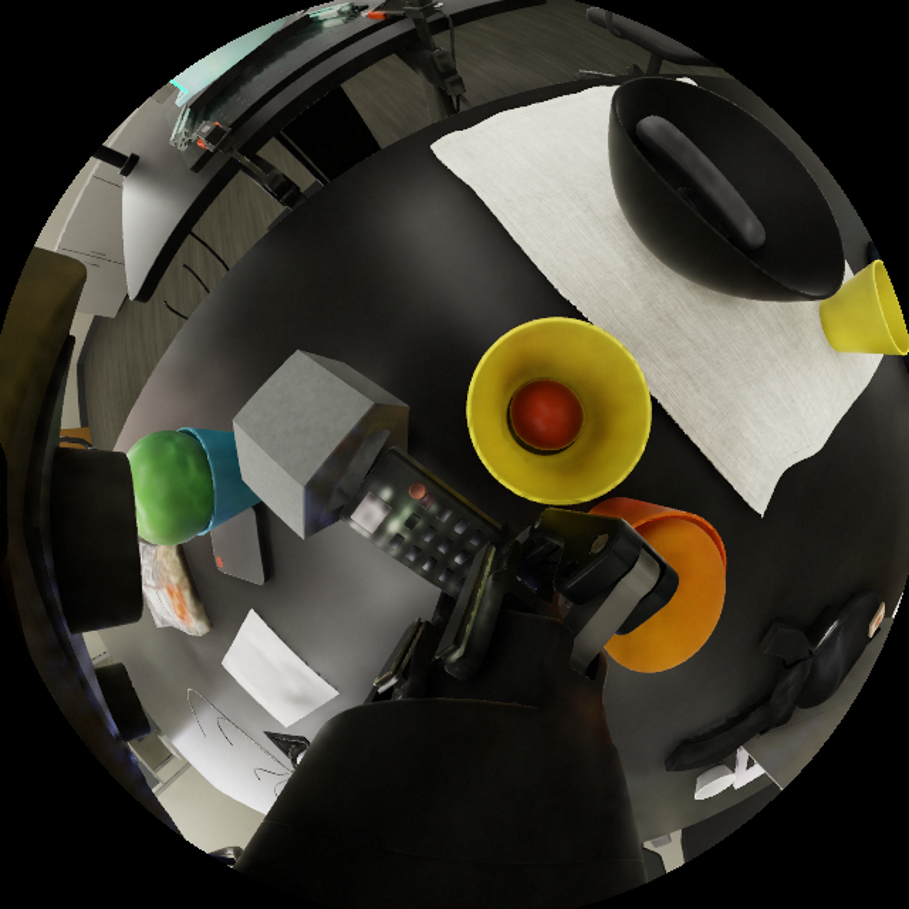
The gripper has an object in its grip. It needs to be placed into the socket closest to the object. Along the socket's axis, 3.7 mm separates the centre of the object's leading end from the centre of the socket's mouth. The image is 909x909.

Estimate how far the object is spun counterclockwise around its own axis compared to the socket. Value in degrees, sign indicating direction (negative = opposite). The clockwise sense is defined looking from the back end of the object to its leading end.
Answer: -12
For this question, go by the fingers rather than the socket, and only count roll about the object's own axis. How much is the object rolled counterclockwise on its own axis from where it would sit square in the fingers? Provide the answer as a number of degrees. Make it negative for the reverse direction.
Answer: -12
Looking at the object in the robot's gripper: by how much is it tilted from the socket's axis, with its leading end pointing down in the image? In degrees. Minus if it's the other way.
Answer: -1
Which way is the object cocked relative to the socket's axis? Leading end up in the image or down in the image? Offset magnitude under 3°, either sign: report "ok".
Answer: ok
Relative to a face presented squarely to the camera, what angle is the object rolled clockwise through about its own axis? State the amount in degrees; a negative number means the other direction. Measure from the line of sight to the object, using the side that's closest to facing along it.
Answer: -12
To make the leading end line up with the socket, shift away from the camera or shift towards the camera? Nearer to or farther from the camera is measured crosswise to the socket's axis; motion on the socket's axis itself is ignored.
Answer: Towards
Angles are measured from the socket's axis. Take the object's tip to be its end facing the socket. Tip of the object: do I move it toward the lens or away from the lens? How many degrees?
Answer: Away from the lens, 14°
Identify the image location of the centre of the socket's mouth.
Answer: x=357, y=471
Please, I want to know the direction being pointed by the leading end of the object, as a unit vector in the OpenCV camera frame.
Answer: [-0.78, -0.62, -0.12]
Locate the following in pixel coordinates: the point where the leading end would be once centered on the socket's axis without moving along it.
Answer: x=363, y=475
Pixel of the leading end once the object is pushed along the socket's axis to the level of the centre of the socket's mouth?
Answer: x=360, y=474
